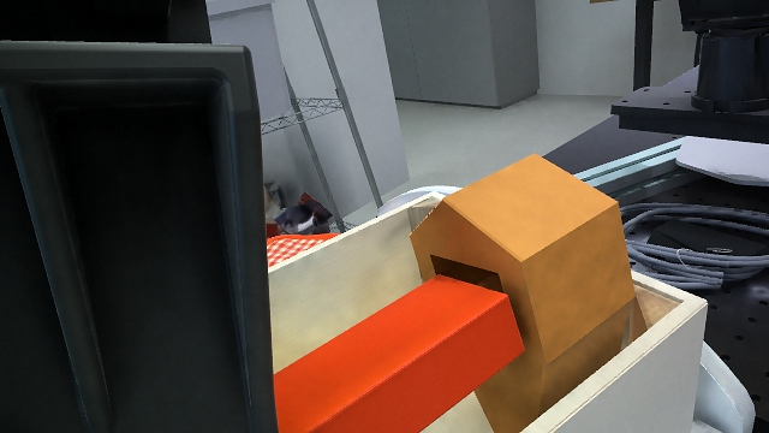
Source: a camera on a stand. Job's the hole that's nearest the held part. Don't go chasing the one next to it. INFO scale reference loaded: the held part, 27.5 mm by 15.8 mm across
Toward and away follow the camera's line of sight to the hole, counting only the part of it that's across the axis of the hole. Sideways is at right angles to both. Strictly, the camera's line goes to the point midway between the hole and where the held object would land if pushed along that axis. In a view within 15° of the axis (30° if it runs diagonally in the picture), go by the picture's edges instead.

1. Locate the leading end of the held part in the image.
(479,309)
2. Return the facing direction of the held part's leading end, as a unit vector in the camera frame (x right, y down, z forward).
[0.81, -0.41, 0.41]
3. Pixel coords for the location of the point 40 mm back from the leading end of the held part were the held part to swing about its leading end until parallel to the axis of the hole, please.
(346,394)
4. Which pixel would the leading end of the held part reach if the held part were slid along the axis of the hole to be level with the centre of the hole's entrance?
(489,302)
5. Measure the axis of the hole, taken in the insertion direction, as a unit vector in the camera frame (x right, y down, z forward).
[0.82, -0.39, 0.42]
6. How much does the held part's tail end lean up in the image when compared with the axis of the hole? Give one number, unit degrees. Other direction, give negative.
-1
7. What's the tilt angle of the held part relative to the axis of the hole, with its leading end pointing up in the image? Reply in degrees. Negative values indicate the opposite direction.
1
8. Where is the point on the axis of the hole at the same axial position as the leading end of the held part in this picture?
(458,297)
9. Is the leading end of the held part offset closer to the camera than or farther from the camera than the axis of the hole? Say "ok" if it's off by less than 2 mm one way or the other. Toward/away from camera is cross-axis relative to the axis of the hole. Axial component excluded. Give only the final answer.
closer
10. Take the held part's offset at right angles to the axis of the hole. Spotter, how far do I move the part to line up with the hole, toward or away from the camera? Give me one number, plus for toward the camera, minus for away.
-5.8 mm
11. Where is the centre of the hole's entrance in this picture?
(468,291)
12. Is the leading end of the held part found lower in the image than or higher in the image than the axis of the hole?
lower
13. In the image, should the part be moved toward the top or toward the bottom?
Top
